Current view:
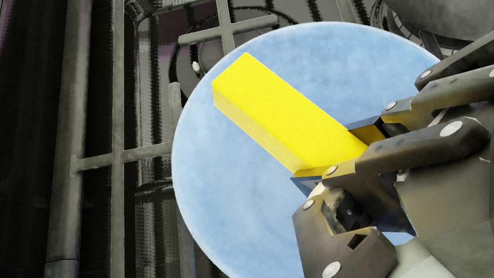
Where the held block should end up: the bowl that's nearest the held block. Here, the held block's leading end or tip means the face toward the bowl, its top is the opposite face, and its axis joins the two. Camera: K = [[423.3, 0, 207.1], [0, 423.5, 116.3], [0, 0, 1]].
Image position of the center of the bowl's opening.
[317, 144]

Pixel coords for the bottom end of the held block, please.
[284, 135]

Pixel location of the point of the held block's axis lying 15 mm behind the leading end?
[286, 123]

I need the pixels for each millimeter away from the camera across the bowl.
1.7

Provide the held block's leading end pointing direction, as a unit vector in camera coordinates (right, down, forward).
[0.08, 0.44, 0.89]

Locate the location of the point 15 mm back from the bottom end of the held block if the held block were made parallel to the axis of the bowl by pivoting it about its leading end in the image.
[282, 123]

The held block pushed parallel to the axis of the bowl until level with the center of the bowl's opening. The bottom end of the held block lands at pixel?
[285, 145]

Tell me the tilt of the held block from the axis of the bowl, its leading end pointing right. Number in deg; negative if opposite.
-8
